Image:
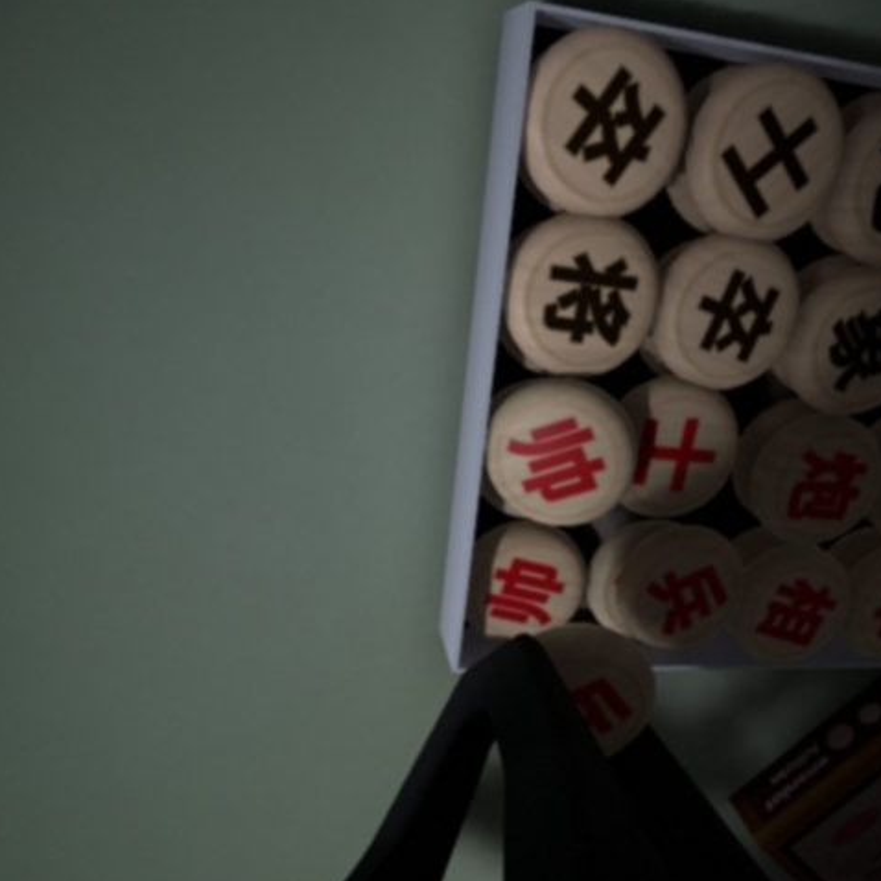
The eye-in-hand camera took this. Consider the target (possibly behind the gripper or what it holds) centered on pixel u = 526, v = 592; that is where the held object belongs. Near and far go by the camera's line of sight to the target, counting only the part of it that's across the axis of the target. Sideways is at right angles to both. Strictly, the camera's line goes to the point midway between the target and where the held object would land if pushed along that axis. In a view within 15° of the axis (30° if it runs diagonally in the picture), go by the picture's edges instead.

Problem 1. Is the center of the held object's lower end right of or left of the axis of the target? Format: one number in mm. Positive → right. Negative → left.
-0.2

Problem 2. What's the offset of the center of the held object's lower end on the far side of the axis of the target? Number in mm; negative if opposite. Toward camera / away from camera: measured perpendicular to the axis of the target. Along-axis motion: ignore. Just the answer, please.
-2.5

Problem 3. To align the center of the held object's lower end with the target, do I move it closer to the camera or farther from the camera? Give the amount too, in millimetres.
farther, 2.5 mm

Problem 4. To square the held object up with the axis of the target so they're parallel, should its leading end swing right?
no

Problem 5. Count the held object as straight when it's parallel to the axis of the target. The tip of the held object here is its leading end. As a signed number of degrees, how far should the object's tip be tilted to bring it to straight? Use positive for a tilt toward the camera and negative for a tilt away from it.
-4°
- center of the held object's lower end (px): (569, 679)
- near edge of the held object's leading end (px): (540, 625)
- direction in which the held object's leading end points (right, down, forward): [-0.11, -0.56, 0.82]
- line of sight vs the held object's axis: 42°
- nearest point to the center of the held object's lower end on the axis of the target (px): (575, 690)
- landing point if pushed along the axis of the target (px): (520, 583)
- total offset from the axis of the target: 2.5 mm
